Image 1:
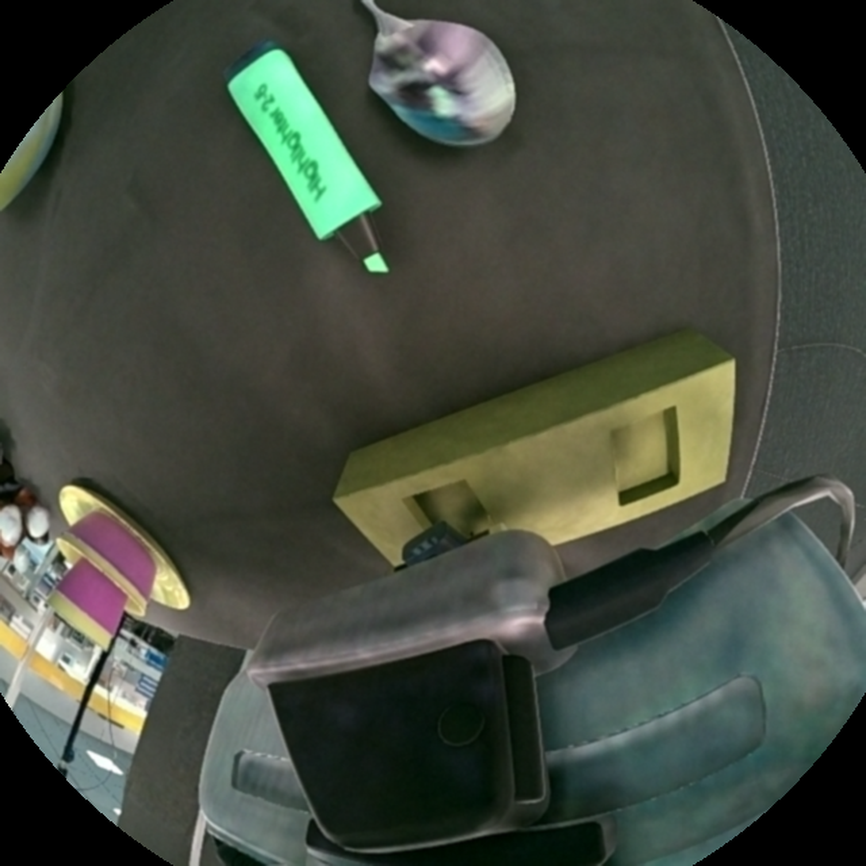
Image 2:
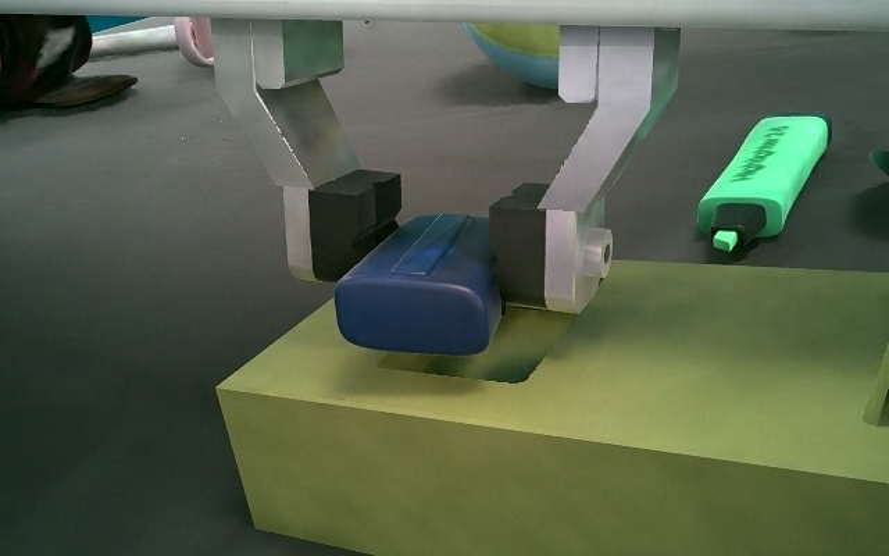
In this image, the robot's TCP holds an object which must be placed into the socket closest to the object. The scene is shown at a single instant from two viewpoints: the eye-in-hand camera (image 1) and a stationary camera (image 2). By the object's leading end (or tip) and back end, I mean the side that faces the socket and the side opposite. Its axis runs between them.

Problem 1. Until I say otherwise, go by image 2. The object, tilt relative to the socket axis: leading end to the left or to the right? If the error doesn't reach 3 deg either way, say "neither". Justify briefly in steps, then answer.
Leading end at (440, 311)
10 mm back along its center line: (439, 258)
If it were straight, that would be at (430, 259)
The difference has a component of 8.2 px to the right
At about 5.83 px/mm, that's 8.2 / 5.83 = 1.4 mm
Its back end leans asin(1.4 / 10) = 8° that way, so its leading end points to the left
So: left

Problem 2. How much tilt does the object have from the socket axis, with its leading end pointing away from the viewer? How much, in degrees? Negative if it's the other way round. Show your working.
Leading end at (440, 311)
10 mm back along its center line: (439, 258)
If it were straight, that would be at (430, 259)
The difference has a component of 0.5 px away from the viewer
At about 2.12 px/mm, that's 0.5 / 2.12 = 0.2 mm
Its back end leans asin(0.2 / 10) = 1° that way, so its leading end points toward the viewer
So: -1

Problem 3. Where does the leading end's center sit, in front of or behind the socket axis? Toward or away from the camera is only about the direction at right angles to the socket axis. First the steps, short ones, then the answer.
Image 2: leading end at (440, 311), socket at (498, 320)
Image 1: leading end at (454, 554), socket at (455, 523)
Let g be the gap along the axis, d the offset away from image 2's camera, and s the offset to the right in image 2
s ≈ -10.1 mm
In image 2 it looks 3.0 mm out along the axis: 0.91 g + 0.43 d + 0.01 s = 3.0
In image 1 it looks 0.1 mm across the axis (right is positive): -0.83 d + 0.56 s = 0.1
Solving: g = 6.7 mm, d = -6.9 mm
So: in front

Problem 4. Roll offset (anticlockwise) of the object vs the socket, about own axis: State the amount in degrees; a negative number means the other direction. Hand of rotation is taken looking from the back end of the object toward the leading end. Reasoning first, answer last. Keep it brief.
Across its leading end, its midline runs from (377, 307) to (504, 316)
Matched to the socket, that would run from (384, 301) to (499, 323)
So it's rolled about 15° anticlockwise
So: 15

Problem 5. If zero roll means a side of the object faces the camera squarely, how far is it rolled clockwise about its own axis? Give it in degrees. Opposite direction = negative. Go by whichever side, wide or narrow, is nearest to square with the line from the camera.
14

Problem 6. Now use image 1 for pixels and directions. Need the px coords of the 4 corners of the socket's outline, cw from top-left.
(398, 499), (469, 477), (505, 543), (444, 557)

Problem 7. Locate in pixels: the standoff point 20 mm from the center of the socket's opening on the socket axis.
(454, 564)

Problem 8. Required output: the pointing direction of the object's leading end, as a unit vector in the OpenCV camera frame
[0.01, -0.46, 0.89]

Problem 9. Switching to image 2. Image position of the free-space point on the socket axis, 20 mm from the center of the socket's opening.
(482, 218)

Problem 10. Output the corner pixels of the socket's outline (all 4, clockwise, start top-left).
(373, 367), (480, 269), (612, 277), (522, 384)

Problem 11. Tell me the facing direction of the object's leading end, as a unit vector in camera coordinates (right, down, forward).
[0.02, 0.93, 0.36]

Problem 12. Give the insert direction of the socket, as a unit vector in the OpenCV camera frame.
[0.16, 0.91, 0.38]

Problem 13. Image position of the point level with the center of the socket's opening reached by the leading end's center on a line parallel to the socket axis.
(446, 345)

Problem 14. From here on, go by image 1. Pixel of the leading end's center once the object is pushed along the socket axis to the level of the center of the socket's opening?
(455, 541)
